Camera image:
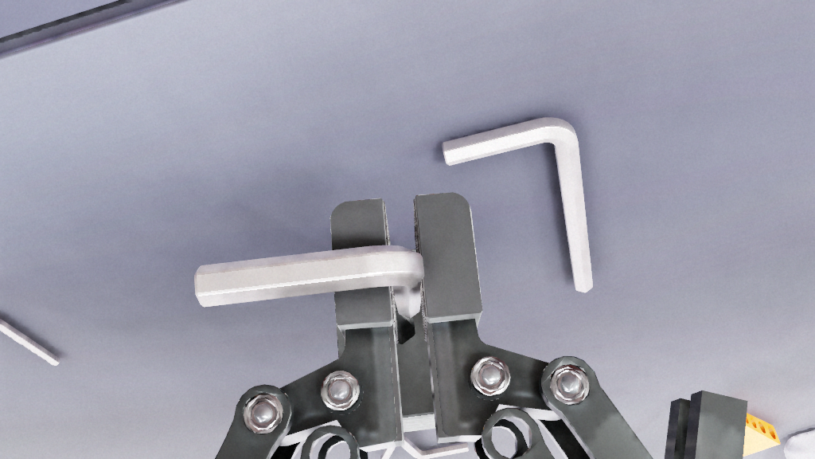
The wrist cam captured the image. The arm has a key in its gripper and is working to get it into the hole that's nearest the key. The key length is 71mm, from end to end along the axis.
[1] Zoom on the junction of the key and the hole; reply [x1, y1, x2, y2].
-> [340, 250, 460, 370]
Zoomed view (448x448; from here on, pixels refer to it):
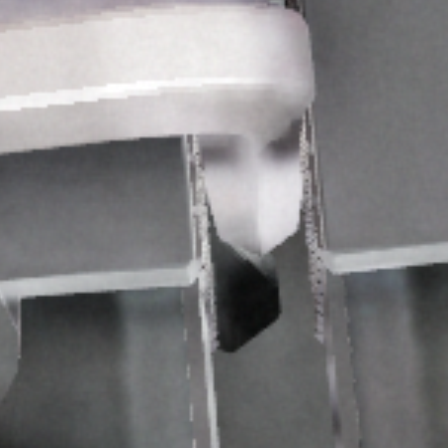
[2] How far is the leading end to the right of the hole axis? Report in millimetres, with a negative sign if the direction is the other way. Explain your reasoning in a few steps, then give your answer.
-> Leading end at (255, 211), hole at (224, 293)
Gap along the axis ≈ 0.8 mm
Pushed straight in, it lands at (258, 213)
Its miss has a component of 33.4 px to the right
Scale that way ≈ 16.38 px/mm
Offset = 33.4 / 16.38 = 2.0 mm
=> 2.0
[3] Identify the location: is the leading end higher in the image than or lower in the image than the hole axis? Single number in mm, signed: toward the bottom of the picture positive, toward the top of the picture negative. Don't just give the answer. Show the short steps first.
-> Leading end at (255, 211), hole at (224, 293)
Gap along the axis ≈ 0.8 mm
Pushed straight in, it lands at (258, 213)
Its miss has a component of 78.3 px toward the top of the picture
Scale that way ≈ 16.64 px/mm
Offset = 78.3 / 16.64 = 4.7 mm
=> -4.7
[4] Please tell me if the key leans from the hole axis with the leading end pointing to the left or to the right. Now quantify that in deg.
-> 11° left
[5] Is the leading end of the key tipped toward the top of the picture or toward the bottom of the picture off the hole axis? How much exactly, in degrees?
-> 8° up
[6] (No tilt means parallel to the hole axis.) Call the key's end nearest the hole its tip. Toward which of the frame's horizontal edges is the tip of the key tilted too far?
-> Toward the top edge
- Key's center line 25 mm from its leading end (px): (253, 170)
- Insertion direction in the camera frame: [0.21, 0.31, 0.93]
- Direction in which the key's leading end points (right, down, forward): [0.01, 0.19, 0.98]
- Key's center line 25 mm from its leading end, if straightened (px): (155, 108)
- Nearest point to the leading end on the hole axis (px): (222, 291)
